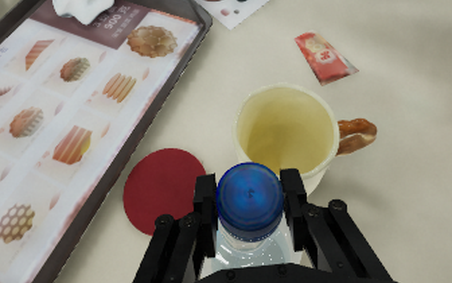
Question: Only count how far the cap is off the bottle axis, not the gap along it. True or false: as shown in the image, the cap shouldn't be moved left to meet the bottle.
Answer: False
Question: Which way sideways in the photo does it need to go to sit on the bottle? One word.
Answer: left
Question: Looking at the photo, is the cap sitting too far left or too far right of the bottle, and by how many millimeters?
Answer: Too far right, 3.3 mm
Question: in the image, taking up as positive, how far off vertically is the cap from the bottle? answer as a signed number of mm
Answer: +2.5 mm
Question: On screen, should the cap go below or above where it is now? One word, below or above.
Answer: below
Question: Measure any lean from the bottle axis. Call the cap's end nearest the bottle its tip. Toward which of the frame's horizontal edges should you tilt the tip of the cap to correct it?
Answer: Toward the top edge
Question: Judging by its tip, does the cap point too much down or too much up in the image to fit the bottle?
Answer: down
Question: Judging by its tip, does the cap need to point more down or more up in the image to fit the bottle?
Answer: up
